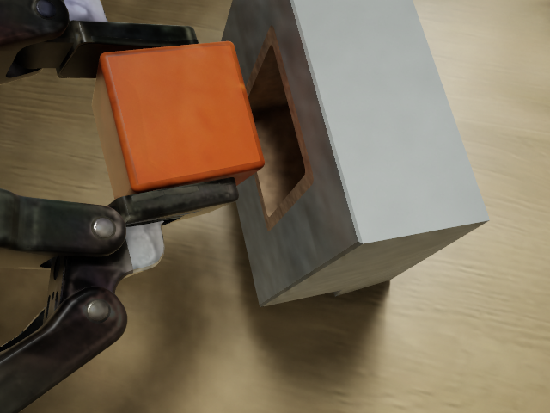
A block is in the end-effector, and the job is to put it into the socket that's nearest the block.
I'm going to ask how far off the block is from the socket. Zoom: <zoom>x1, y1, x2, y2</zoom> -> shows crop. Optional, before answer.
<zoom>30, 0, 350, 320</zoom>
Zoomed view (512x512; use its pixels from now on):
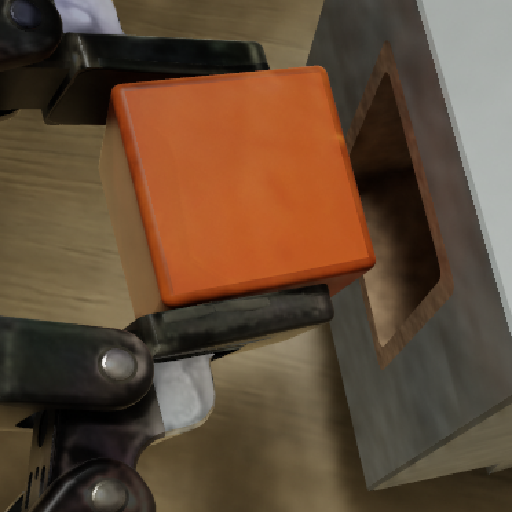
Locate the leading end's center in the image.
[324, 196]
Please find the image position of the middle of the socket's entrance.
[383, 219]
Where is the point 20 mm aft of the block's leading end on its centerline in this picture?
[228, 211]
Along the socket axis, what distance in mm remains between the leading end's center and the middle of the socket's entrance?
11.2 mm
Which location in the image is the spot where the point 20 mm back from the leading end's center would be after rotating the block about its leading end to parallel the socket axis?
[225, 206]
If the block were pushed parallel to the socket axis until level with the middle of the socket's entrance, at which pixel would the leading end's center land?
[376, 191]
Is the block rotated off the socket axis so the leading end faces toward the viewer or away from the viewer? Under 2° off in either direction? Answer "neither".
Away
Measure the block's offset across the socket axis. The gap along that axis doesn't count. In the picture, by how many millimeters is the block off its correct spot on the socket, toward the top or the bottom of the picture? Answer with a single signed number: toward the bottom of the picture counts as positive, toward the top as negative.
-5.8 mm
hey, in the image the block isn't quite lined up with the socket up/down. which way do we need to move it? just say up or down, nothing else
down
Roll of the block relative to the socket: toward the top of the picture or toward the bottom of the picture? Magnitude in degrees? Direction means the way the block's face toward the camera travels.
Down, 10°
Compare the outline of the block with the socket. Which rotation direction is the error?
Clockwise
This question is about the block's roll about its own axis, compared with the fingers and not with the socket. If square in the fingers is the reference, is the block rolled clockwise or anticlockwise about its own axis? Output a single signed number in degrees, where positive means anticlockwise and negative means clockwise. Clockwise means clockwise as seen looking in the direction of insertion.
-1
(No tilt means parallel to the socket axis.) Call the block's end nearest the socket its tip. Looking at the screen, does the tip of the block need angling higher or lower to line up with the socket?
Lower
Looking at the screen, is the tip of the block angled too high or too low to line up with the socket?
Too high
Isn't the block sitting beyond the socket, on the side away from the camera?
Yes
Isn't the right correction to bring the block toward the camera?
Yes
